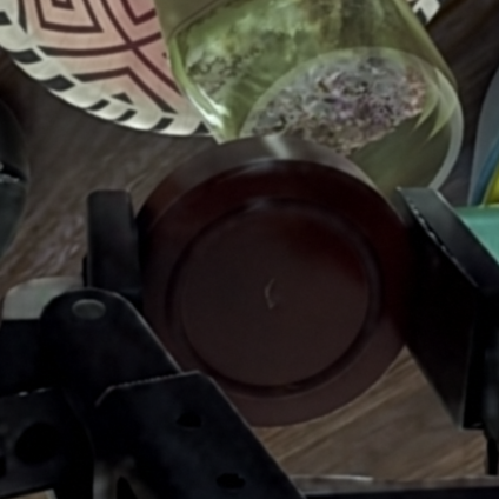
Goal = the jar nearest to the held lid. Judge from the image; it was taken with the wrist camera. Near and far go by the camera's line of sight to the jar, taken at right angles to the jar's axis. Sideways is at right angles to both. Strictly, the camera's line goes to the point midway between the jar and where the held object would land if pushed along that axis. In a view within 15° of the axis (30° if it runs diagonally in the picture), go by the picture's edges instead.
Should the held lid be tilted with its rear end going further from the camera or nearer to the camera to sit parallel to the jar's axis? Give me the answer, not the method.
Further
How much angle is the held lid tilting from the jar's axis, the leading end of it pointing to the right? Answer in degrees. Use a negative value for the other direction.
-4
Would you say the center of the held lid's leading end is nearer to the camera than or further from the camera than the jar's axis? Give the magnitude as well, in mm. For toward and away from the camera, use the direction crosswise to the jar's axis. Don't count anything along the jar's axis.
4.3 mm further
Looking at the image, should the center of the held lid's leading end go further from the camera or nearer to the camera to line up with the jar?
Nearer
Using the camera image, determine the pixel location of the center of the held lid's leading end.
[259, 266]
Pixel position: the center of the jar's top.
[349, 148]
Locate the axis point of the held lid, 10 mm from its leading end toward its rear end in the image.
[271, 295]
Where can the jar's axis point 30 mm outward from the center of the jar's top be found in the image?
[405, 259]
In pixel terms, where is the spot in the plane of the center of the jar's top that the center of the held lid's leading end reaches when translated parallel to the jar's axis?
[241, 209]
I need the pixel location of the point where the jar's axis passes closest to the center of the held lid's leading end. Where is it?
[376, 201]
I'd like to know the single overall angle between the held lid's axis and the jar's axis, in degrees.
13
